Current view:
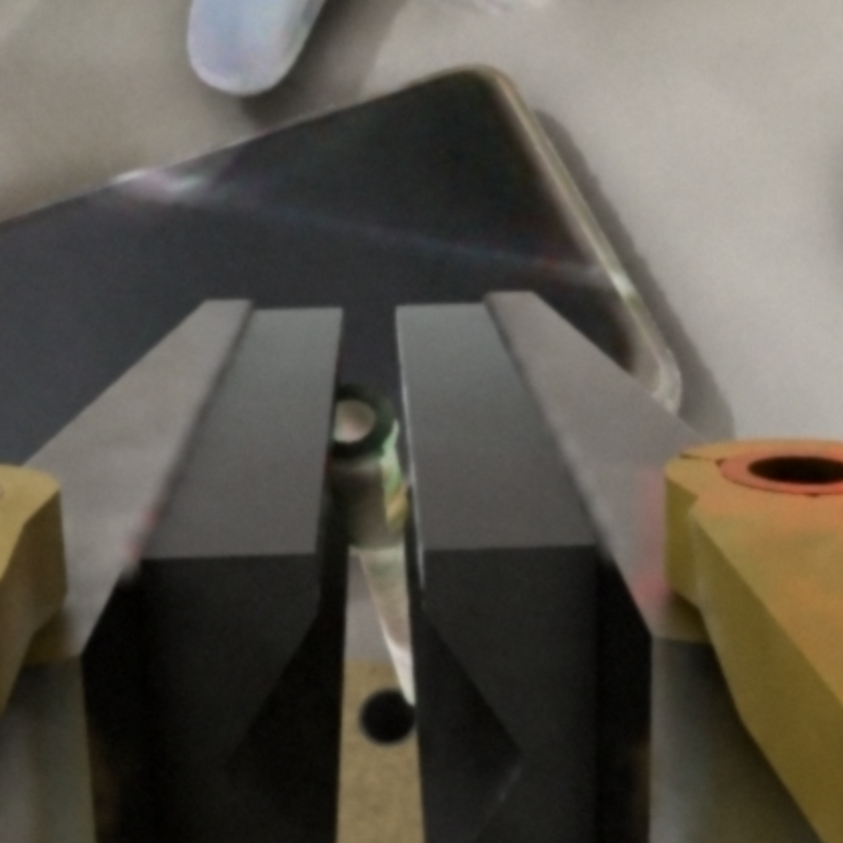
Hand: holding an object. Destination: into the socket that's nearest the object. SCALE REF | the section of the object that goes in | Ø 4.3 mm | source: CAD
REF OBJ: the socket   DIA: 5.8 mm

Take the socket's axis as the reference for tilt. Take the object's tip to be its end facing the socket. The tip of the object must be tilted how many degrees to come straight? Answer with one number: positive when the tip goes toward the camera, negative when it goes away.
-1.8°
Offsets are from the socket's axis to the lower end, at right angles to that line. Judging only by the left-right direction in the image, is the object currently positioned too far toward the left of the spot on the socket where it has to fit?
No
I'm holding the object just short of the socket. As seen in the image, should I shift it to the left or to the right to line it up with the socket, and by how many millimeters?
To the left, 4 mm
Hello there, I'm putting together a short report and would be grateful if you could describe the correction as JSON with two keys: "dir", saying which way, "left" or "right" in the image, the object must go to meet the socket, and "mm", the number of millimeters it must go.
{"dir": "left", "mm": 4}
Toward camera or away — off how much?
3 mm toward the camera.
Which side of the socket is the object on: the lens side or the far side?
the lens side
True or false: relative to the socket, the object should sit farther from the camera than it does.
True
